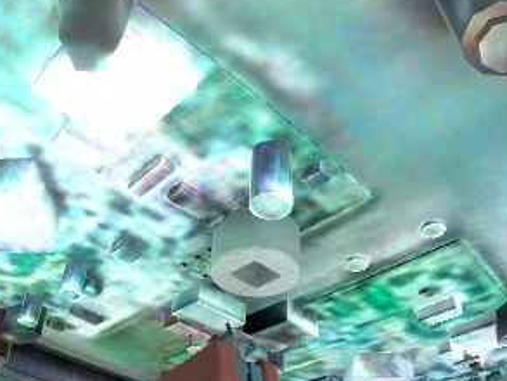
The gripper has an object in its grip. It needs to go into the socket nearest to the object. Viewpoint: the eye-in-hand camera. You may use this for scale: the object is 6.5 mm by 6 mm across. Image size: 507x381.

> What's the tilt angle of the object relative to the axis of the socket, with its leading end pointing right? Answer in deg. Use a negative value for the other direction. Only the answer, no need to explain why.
-12
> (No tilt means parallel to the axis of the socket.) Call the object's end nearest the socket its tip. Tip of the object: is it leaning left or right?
Left.
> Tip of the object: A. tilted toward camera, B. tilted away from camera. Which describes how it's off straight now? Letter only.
B
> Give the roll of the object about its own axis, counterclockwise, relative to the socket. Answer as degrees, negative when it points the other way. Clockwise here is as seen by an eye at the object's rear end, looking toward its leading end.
1
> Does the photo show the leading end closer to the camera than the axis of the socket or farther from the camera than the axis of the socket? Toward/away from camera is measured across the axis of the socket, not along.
farther
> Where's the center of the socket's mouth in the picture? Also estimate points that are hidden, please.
[255, 275]
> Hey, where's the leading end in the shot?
[231, 334]
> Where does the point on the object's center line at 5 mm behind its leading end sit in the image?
[235, 353]
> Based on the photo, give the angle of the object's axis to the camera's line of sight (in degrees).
50 deg
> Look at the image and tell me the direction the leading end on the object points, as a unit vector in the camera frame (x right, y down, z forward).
[-0.20, -0.65, 0.73]
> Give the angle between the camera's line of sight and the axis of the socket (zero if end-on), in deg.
59 deg
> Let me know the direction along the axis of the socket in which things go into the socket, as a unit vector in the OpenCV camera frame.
[0.02, -0.84, 0.54]
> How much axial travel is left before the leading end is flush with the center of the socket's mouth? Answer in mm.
6 mm
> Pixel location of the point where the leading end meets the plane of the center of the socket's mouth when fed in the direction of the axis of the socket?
[232, 309]
